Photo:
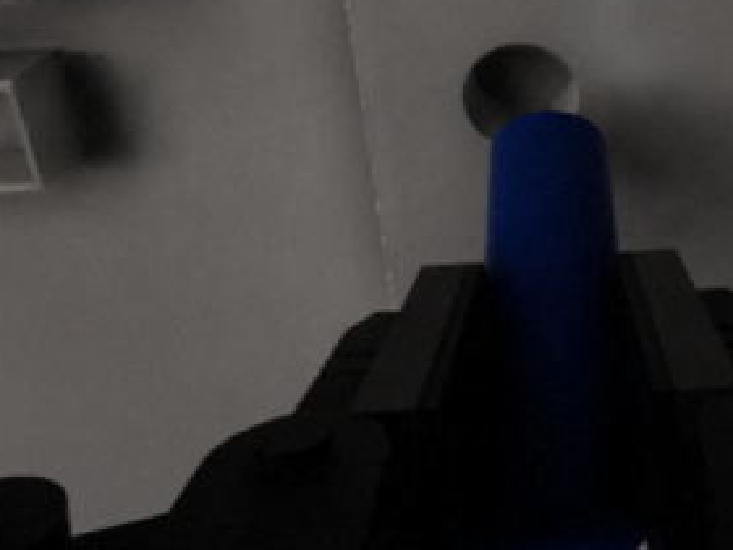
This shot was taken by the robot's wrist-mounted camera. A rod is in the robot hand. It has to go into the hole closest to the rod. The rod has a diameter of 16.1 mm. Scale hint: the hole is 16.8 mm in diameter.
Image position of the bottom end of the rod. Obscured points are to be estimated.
[548, 151]
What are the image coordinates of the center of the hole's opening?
[520, 97]
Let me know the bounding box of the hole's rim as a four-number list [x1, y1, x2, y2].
[463, 44, 577, 147]
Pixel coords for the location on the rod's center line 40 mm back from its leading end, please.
[557, 443]
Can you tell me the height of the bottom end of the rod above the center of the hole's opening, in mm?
12 mm
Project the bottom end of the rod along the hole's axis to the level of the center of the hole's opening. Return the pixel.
[548, 112]
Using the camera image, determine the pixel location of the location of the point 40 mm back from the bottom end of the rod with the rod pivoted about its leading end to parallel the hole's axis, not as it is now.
[550, 357]
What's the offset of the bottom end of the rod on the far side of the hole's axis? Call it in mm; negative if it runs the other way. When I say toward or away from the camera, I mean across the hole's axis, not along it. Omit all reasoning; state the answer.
2
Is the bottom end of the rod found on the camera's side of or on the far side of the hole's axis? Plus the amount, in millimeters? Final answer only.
Far side, 2 mm
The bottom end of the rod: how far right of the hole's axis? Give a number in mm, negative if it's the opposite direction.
4
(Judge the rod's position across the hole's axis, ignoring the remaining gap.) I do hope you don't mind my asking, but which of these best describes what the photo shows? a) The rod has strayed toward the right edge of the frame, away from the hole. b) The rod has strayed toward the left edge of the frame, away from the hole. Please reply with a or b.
a
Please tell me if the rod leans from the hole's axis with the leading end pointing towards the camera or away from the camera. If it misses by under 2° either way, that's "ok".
Towards
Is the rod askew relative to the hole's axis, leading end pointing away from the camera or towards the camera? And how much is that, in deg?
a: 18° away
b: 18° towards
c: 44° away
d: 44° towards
b
